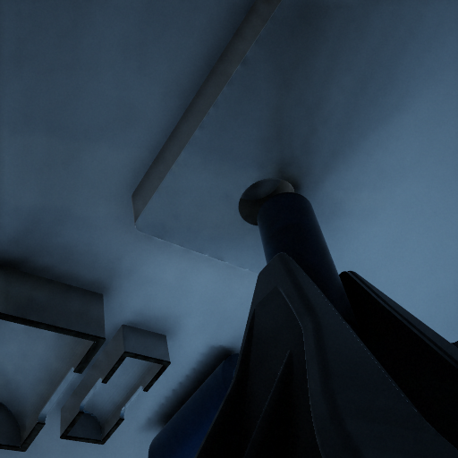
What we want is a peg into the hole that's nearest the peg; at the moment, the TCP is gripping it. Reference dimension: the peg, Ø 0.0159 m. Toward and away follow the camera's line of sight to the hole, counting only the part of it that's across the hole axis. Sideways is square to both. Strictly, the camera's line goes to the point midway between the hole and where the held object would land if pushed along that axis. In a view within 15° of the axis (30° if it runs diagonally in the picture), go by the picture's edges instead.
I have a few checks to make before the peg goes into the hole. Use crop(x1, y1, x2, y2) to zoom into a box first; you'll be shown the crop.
crop(160, 140, 350, 330)
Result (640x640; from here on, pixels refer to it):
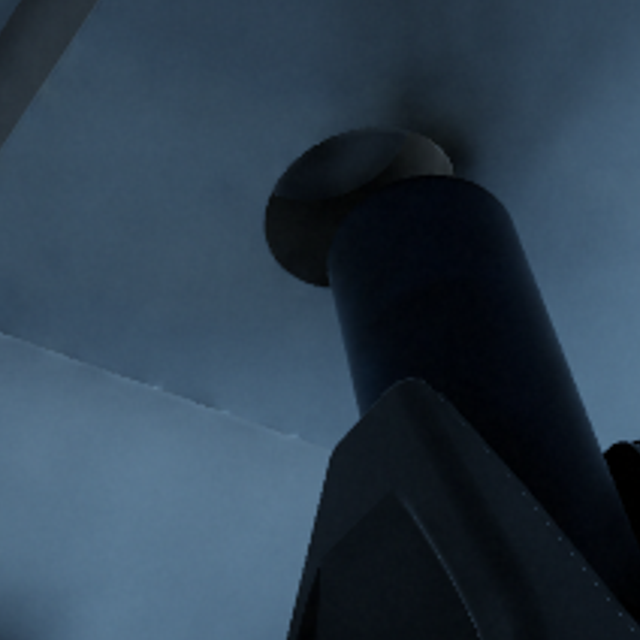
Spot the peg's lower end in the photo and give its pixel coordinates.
(421, 254)
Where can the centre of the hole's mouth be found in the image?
(361, 211)
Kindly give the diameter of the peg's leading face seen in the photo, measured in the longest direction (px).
192
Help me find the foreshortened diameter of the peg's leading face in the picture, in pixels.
157
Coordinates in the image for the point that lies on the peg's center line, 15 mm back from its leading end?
(454, 360)
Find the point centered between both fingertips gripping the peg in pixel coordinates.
(487, 440)
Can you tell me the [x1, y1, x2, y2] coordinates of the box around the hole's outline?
[265, 128, 456, 288]
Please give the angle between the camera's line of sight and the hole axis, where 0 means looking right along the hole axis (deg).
40
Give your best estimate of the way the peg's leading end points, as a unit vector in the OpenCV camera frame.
[-0.08, -0.56, 0.82]
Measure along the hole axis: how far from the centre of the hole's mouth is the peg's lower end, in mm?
8 mm
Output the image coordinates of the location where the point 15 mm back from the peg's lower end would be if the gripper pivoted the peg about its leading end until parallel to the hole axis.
(477, 372)
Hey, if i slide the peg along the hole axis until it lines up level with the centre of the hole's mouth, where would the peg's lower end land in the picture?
(394, 196)
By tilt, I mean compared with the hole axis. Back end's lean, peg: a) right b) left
b
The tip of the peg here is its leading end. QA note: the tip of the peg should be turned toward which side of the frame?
Left
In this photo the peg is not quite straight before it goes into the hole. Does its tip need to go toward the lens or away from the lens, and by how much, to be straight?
Toward the lens, 8°
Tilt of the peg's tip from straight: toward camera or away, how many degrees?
Away, 8°
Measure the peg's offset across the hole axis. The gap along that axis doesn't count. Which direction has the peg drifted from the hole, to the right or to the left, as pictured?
It has drifted to the right.
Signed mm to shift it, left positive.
3 mm
